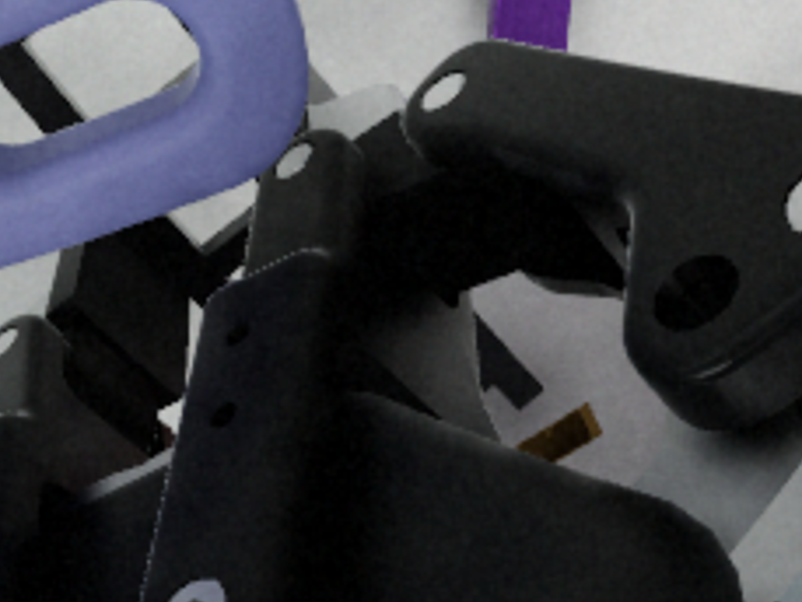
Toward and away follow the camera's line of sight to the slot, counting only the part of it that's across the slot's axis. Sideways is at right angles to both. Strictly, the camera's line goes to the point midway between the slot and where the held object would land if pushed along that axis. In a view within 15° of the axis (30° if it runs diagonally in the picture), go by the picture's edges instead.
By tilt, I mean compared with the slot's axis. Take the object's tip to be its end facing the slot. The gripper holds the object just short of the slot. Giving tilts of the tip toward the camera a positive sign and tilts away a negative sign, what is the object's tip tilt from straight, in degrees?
+5°

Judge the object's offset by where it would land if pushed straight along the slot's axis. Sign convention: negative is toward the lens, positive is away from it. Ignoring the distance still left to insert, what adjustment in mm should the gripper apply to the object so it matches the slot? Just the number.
-6.9

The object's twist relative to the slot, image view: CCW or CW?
CCW

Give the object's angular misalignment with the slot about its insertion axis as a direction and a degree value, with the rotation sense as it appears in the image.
anticlockwise 15 deg
